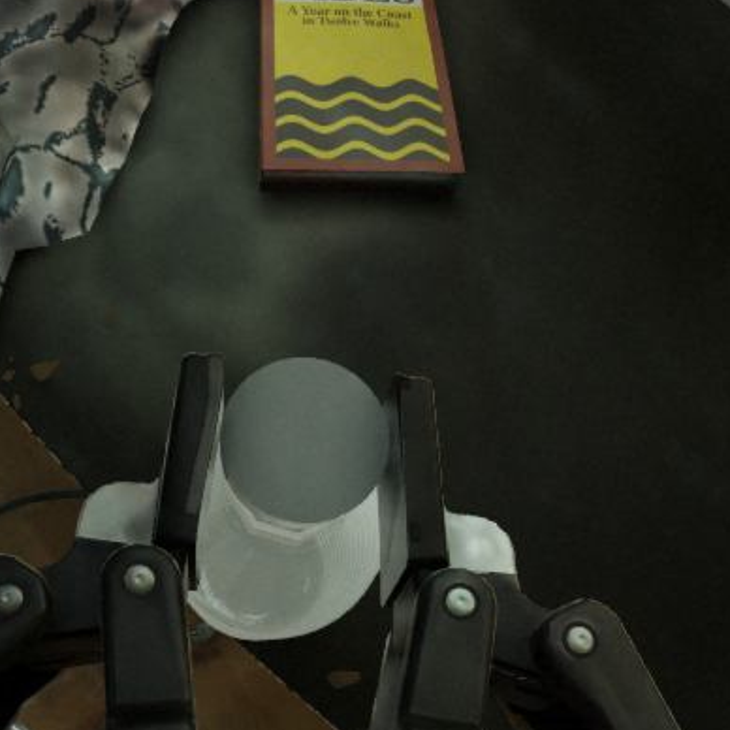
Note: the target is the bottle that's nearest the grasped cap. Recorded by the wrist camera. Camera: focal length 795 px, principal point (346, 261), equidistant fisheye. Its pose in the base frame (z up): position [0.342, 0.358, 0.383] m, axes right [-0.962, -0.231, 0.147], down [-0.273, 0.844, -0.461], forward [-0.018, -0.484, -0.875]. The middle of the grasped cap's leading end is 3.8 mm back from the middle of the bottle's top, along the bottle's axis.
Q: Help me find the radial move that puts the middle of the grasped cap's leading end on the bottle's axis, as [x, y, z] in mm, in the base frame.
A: [0.0, 4.5, 0.0]
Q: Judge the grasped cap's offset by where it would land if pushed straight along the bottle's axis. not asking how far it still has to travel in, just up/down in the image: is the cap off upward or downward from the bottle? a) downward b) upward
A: b
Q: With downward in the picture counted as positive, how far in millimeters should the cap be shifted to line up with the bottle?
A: +4.3 mm
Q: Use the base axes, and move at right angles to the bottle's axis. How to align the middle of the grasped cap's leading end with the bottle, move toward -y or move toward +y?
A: +y
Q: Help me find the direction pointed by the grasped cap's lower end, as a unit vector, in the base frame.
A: [0.01, -0.07, -1.00]
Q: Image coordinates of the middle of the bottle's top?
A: (291, 477)
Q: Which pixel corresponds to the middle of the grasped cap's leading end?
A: (299, 450)
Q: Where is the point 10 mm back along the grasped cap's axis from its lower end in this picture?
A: (304, 440)
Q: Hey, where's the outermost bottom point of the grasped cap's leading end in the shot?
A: (297, 528)
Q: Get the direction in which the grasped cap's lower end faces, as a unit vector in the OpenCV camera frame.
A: [-0.14, 0.40, 0.91]
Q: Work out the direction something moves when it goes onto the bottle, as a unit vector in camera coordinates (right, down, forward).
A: [-0.15, 0.46, 0.88]
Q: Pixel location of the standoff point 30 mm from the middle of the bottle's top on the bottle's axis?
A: (307, 436)
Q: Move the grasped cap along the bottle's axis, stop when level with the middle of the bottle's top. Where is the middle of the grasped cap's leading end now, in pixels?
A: (297, 455)
